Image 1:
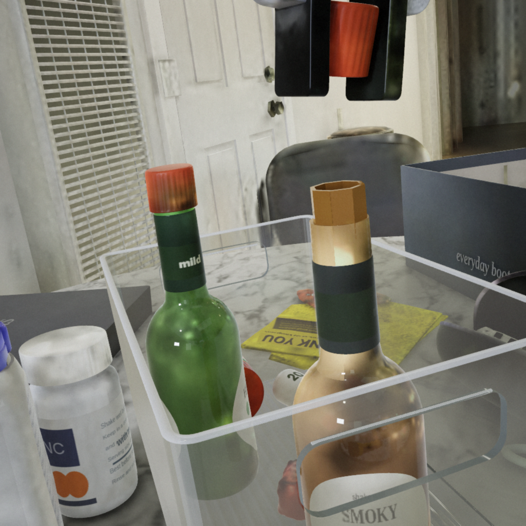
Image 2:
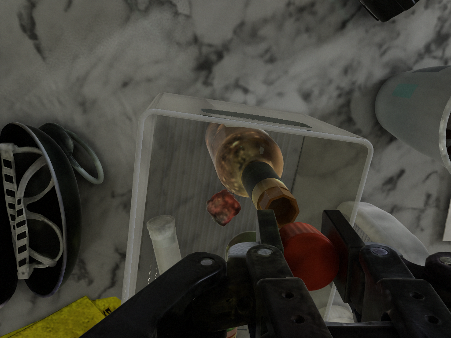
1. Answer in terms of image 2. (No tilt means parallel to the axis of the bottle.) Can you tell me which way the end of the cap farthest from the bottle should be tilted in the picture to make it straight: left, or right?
Right

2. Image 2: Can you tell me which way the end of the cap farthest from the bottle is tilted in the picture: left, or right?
Left

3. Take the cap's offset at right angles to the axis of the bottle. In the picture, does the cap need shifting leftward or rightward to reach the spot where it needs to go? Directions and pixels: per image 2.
It needs shifting rightward.

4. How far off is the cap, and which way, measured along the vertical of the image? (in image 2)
1.0 mm toward the bottom

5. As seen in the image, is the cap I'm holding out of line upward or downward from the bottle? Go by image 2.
downward

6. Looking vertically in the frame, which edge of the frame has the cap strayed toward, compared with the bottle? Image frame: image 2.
The bottom edge

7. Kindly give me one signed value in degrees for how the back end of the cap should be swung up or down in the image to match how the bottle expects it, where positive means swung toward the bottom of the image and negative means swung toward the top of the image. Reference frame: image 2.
+10°
